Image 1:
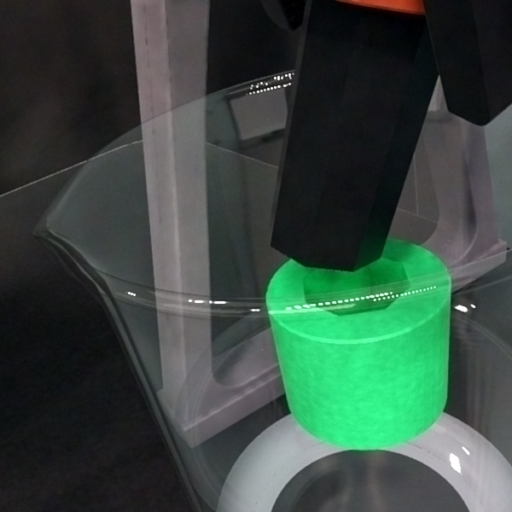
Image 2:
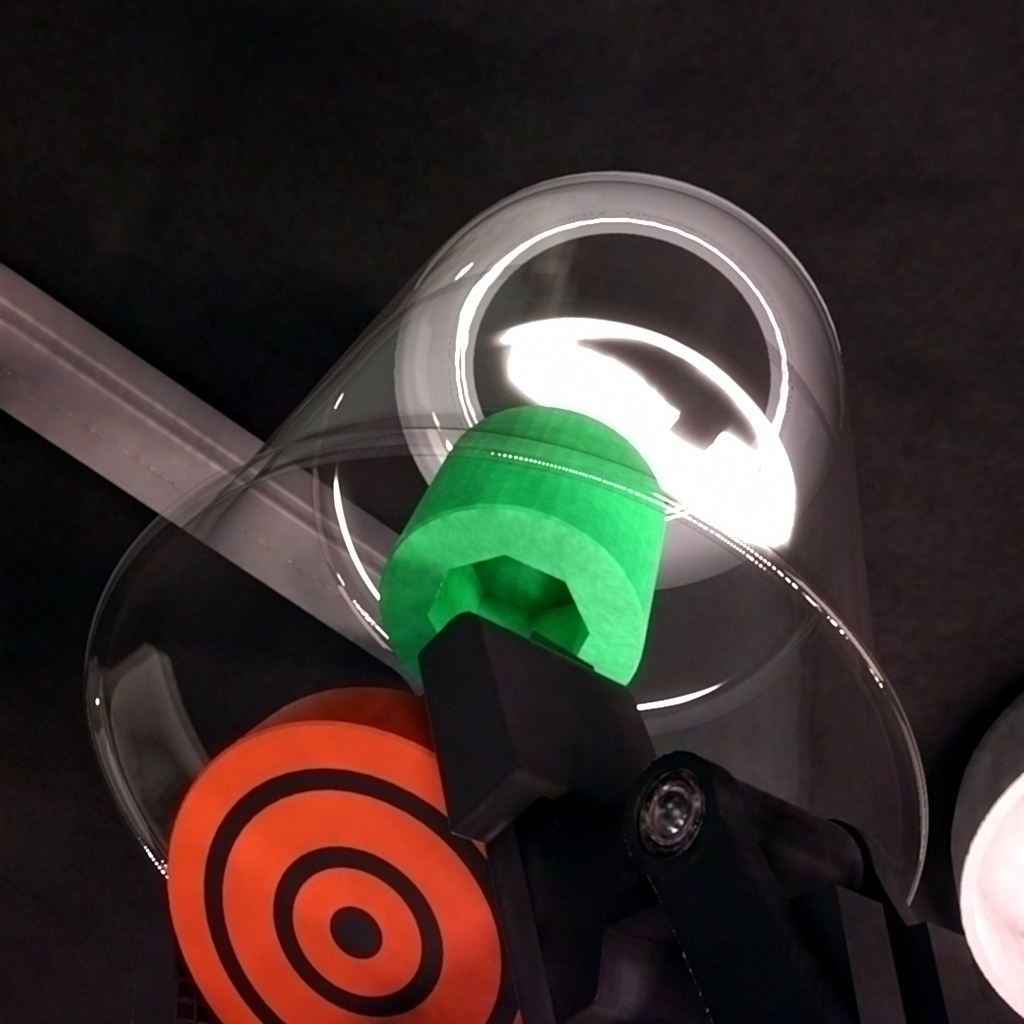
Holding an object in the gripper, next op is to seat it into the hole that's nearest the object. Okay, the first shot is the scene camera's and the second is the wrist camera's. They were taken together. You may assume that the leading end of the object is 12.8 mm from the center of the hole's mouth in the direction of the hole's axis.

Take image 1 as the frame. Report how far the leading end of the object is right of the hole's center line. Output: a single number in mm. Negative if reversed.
-5.1
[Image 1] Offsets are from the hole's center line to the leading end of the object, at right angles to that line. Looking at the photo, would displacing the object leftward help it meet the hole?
No
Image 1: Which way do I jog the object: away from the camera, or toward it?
away
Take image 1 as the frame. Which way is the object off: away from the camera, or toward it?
toward
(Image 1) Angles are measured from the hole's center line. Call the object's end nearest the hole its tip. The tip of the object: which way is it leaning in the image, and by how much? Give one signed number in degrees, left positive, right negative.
18.2°
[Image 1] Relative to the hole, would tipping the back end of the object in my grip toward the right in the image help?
No
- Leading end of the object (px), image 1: (323, 241)
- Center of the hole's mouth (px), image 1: (354, 282)
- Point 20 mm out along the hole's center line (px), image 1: (346, 191)
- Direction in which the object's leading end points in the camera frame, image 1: [-0.12, 0.78, 0.62]
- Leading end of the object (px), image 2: (530, 711)
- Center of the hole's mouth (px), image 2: (507, 624)
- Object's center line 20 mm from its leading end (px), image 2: (473, 783)
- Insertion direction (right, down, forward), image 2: [0.21, -0.51, 0.84]
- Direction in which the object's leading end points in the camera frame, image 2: [0.32, -0.22, 0.92]
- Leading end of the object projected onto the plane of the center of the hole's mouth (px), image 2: (549, 648)
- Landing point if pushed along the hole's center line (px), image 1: (330, 297)
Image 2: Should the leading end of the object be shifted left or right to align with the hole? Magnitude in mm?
6.4 mm left
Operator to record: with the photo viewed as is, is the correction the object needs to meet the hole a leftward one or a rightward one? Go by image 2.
Leftward
